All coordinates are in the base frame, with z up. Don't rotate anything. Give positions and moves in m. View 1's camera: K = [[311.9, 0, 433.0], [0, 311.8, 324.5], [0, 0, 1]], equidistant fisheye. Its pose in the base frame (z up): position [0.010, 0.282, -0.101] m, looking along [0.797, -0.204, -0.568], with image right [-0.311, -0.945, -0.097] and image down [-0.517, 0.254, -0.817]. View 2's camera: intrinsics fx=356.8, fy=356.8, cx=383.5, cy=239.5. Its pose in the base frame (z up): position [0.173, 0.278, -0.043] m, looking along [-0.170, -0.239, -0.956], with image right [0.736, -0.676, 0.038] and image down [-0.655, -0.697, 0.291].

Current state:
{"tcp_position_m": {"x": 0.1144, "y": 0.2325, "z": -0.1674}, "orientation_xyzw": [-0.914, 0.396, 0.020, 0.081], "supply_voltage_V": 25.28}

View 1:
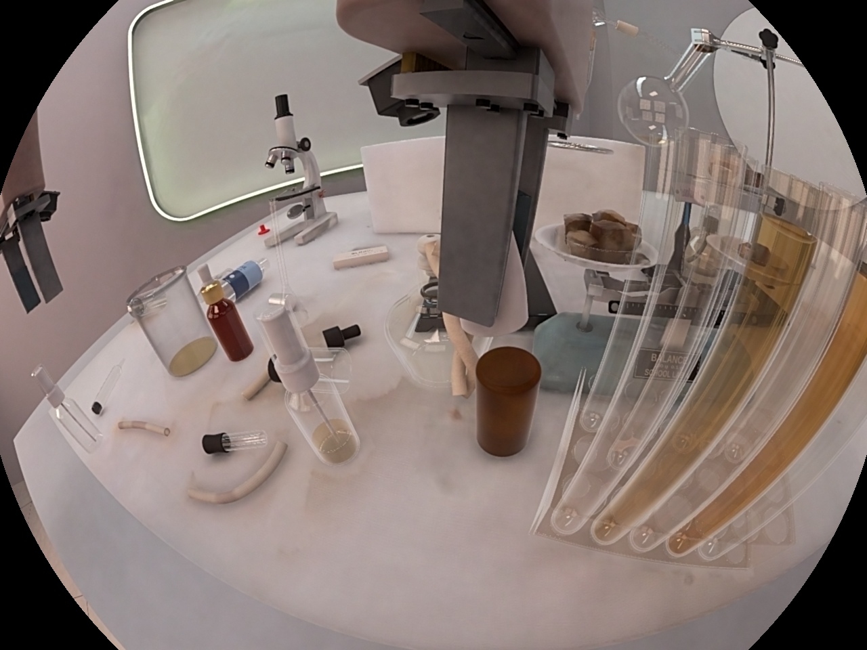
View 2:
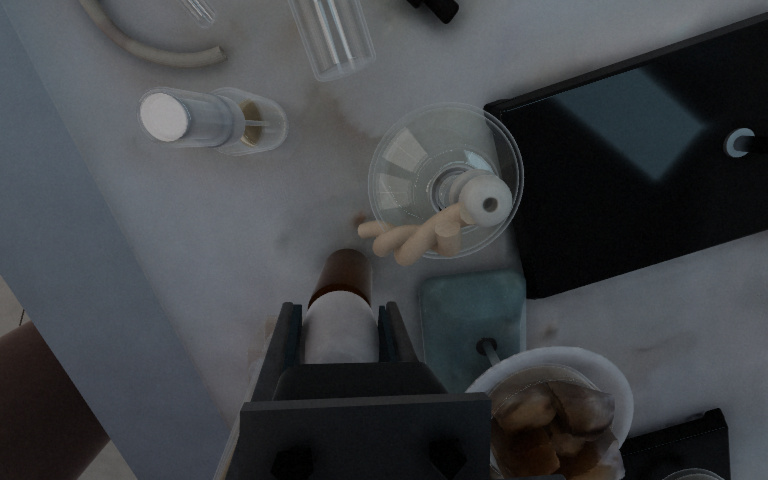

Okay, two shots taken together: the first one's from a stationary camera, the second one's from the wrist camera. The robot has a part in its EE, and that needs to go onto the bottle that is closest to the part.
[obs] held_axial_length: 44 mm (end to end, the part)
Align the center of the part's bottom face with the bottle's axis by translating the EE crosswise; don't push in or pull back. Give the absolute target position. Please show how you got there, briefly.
Now at {"x": 0.1144, "y": 0.2325, "z": -0.1674}
Move by {"x": -0.0072, "y": -0.0045, "z": 0.0000}
x: 0.1144 - 0.0072 = 0.1072
y: 0.2325 - 0.0045 = 0.2280
z: -0.1674 + 0.0000 = -0.1674
=> {"x": 0.1072, "y": 0.2280, "z": -0.1674}

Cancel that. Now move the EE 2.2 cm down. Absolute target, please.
{"x": 0.1144, "y": 0.2325, "z": -0.1894}
